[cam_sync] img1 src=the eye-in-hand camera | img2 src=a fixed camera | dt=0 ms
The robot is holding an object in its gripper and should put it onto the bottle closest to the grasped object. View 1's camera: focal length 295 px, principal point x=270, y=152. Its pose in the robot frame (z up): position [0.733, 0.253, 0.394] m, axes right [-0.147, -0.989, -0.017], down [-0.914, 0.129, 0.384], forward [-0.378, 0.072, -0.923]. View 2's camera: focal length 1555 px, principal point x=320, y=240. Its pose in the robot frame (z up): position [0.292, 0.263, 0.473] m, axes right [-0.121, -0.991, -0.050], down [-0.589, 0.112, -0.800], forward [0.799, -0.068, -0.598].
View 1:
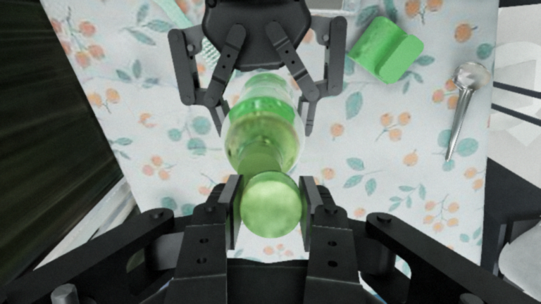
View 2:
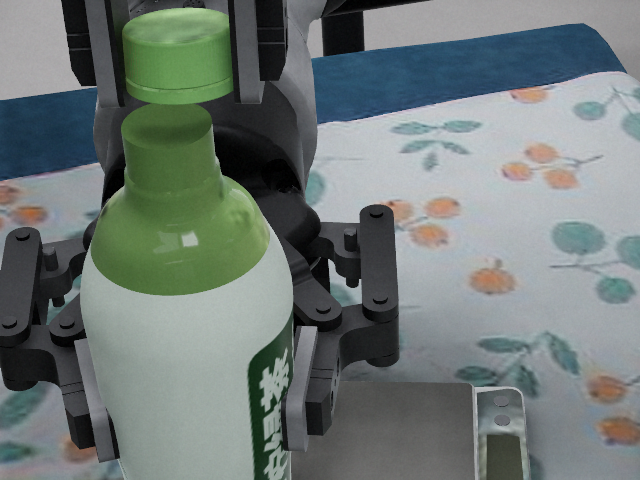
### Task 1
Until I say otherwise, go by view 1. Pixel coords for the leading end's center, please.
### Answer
x=271, y=197

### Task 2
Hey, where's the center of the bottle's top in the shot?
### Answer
x=259, y=173

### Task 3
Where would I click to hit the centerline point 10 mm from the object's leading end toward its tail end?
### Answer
x=271, y=204

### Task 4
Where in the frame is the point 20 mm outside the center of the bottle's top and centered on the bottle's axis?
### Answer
x=257, y=191

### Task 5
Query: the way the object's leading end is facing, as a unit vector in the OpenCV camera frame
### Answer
[0.01, -0.21, 0.98]

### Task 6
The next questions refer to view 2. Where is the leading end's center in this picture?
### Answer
x=183, y=84

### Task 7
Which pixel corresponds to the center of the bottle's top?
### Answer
x=166, y=124

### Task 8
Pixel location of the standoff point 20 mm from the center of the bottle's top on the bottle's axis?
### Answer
x=158, y=61

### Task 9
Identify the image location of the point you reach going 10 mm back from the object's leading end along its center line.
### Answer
x=180, y=48

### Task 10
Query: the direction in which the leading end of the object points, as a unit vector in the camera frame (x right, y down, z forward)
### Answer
[0.04, 0.89, 0.44]

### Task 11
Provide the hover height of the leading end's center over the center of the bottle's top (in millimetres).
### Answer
16.2

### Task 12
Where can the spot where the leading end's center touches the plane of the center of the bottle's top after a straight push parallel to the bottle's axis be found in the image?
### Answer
x=189, y=135

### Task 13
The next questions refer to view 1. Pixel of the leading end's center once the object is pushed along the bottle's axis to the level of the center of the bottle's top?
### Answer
x=271, y=182

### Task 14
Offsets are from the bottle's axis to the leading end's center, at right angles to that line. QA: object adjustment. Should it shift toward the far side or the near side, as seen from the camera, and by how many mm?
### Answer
Near side, 5.5 mm

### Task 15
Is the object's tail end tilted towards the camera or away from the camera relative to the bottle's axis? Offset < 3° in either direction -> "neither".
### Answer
Towards

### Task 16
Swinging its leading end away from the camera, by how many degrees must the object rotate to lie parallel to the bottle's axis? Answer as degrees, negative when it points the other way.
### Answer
-10

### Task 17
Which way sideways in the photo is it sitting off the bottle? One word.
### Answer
right

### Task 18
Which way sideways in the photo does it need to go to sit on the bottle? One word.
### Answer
left

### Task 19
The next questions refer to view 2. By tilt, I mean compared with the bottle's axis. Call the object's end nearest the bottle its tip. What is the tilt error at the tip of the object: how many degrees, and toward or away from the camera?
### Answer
10° toward the camera

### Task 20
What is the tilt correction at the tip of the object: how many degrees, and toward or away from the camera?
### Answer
10° away from the camera
